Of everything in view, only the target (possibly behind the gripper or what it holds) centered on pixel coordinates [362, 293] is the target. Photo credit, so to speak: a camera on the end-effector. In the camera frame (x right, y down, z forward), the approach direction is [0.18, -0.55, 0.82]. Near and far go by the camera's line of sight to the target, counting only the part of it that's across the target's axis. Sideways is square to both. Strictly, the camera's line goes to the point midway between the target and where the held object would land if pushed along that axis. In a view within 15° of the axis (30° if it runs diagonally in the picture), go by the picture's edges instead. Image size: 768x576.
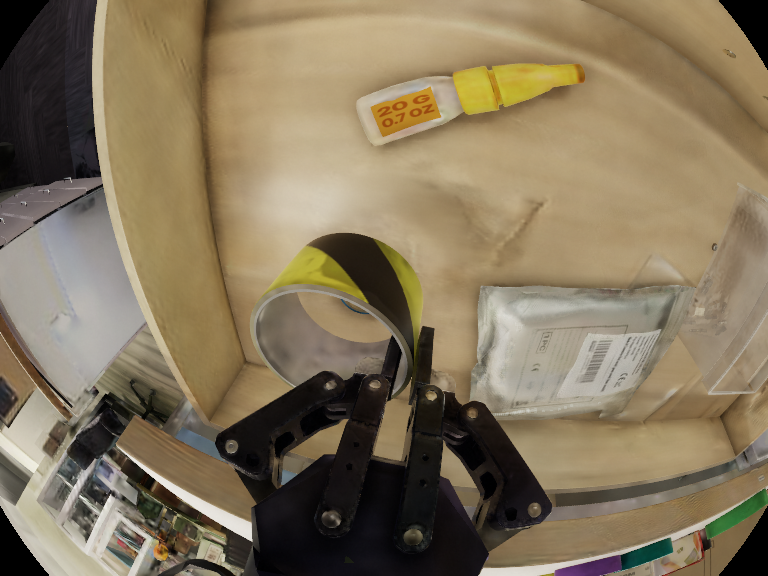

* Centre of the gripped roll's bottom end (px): (353, 296)
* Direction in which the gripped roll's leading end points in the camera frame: [0.18, -0.55, 0.81]
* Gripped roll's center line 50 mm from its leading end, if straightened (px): (328, 353)
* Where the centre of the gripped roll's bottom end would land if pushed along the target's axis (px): (357, 287)
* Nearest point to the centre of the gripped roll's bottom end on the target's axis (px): (358, 303)
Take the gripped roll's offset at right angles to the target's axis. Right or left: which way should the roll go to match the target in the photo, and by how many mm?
Right, 4.8 mm
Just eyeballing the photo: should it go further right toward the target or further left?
It should go further right.
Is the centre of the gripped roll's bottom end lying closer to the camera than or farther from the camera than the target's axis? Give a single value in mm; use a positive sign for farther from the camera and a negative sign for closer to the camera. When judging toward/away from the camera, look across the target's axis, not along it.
-3.2
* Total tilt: 1°
